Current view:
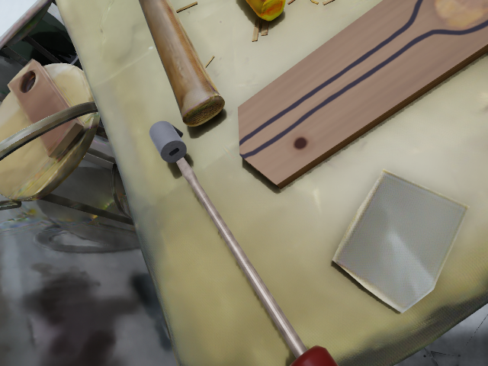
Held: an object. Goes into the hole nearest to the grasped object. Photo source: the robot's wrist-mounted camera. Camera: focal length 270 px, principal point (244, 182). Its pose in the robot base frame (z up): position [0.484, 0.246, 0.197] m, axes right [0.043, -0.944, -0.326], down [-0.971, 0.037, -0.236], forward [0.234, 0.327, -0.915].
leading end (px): (180, 160)
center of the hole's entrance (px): (174, 151)
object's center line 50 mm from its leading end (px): (206, 202)
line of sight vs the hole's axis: 39.1°
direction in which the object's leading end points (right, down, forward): [-0.50, -0.61, 0.62]
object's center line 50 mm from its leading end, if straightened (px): (207, 203)
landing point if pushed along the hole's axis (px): (175, 153)
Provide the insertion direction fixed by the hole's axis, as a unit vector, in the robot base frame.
[0.72, 0.65, -0.25]
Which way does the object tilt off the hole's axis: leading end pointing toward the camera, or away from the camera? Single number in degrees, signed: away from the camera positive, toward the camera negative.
1.0
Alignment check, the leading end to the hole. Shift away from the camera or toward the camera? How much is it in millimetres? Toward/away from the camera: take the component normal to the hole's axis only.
toward, 2.0 mm
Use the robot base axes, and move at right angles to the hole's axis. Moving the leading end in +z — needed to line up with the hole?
yes
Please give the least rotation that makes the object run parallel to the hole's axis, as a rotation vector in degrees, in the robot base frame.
[1, -1, 0]
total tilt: 1.0°
